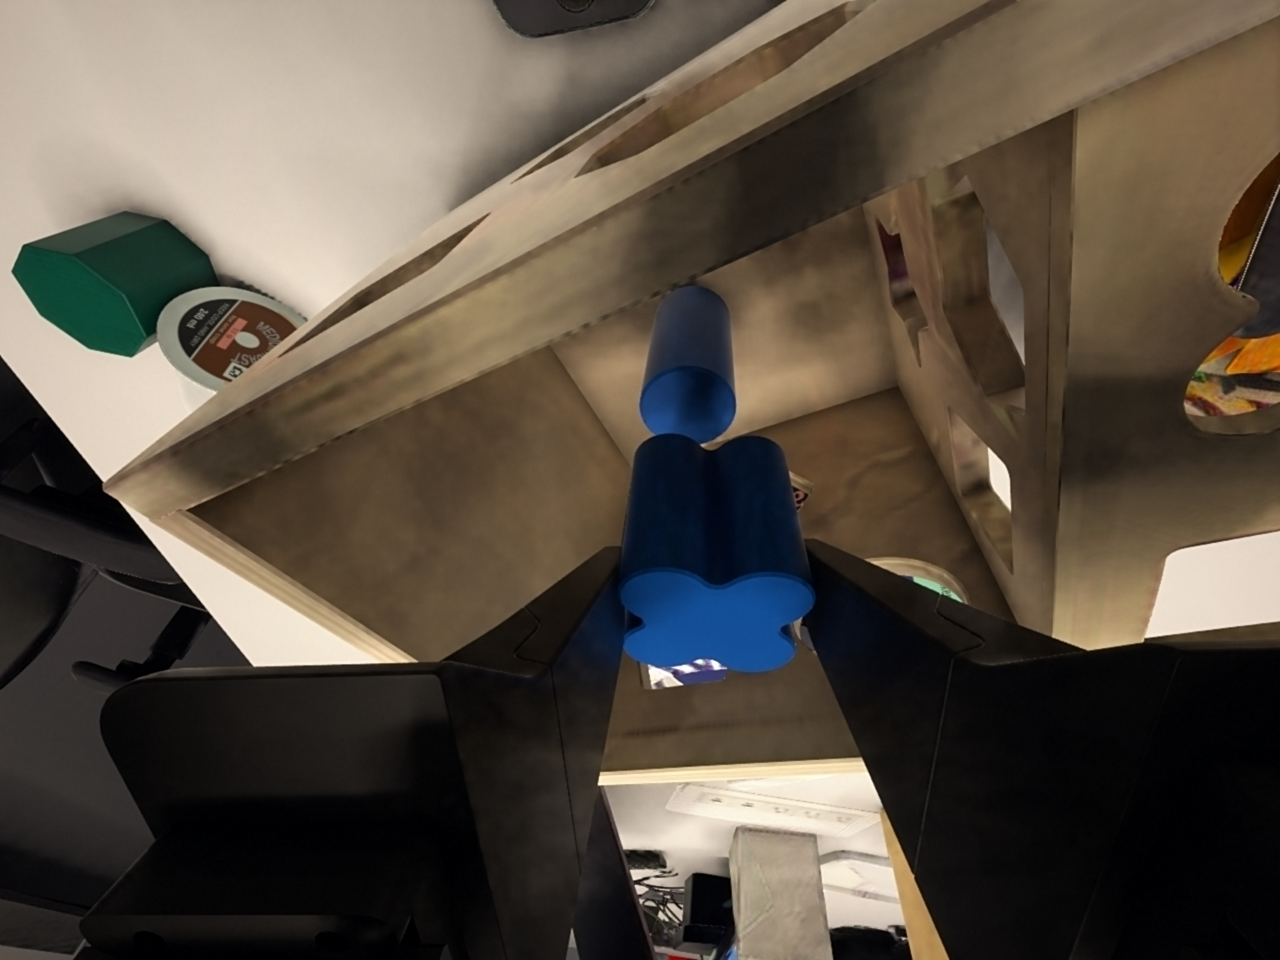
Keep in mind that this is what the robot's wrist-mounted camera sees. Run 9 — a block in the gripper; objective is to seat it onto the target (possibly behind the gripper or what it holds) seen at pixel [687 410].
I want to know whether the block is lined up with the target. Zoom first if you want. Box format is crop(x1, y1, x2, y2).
crop(460, 280, 890, 710)
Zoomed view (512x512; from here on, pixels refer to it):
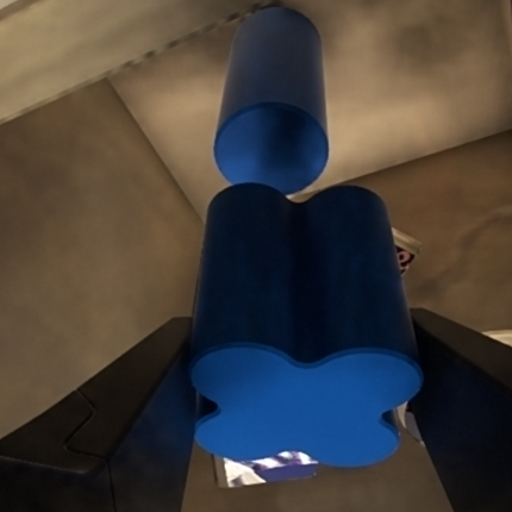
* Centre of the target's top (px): (270, 155)
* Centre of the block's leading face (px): (293, 249)
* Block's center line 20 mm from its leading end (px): (295, 322)
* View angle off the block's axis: 44.3°
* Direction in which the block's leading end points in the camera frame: [0.07, -0.68, 0.73]
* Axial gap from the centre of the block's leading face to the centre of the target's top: 31.1 mm
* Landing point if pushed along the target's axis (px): (293, 163)

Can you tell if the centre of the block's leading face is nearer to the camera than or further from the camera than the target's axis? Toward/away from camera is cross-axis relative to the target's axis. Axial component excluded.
Further

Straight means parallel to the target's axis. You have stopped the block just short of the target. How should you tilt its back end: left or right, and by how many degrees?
Left, 1.6°

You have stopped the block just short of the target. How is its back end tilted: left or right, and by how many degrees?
Right, 1.6°

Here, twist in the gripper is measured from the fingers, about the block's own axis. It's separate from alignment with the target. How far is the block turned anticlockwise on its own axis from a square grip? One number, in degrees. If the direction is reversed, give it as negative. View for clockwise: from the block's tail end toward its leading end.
-2.7
